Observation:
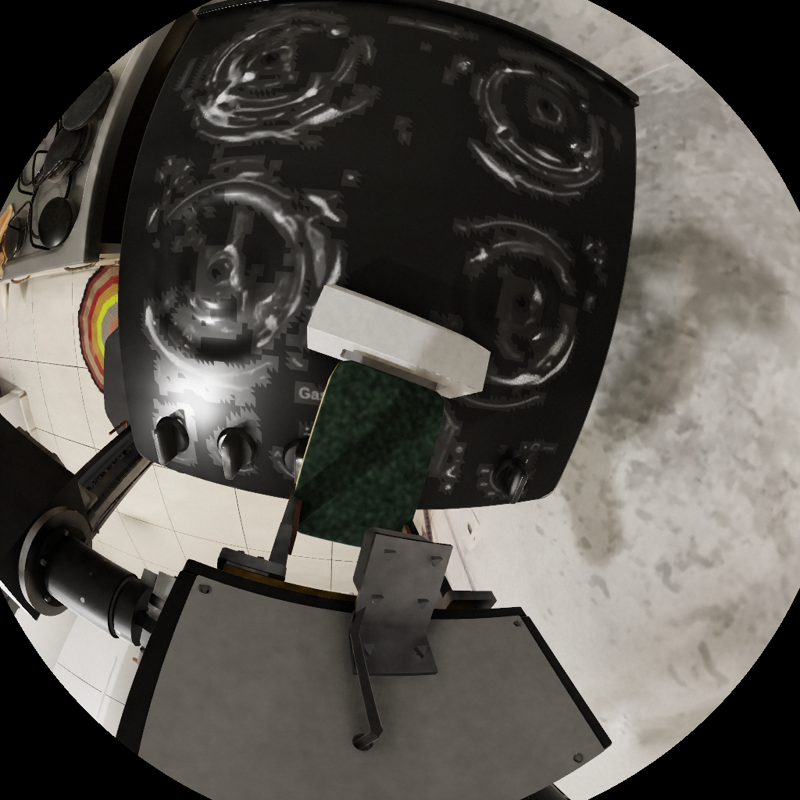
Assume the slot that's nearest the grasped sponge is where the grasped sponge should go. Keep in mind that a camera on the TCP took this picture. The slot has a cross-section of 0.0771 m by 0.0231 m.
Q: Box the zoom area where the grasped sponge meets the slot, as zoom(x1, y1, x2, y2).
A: zoom(200, 310, 550, 660)
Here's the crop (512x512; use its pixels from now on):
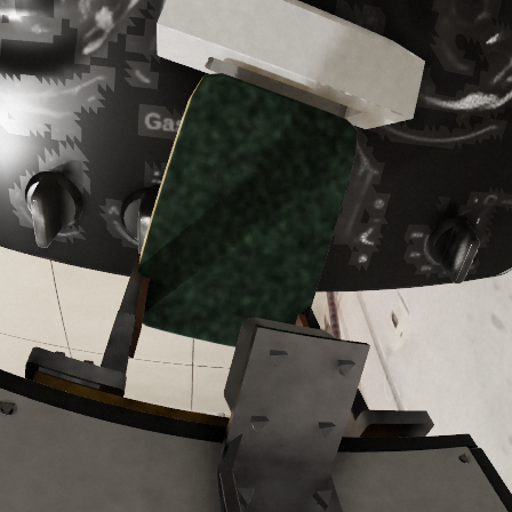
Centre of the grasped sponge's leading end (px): (281, 98)
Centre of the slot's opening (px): (282, 89)
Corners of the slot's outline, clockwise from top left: (208, 55), (363, 112), (344, 118), (203, 68)
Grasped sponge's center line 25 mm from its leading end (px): (264, 152)
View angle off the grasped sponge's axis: 76.7°
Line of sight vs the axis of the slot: 75.0°
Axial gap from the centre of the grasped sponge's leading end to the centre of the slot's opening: 7.8 mm
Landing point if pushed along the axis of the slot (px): (286, 82)
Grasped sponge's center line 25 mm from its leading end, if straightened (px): (265, 152)
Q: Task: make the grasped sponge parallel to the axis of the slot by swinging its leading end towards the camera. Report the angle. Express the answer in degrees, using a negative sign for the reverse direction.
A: -0.5
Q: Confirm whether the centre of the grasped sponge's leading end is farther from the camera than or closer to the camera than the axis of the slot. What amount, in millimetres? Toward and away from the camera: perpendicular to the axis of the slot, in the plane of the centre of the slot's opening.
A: 14.2 mm closer
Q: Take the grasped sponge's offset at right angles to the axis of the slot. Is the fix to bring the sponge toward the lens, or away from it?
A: Away from the lens, 14.2 mm.
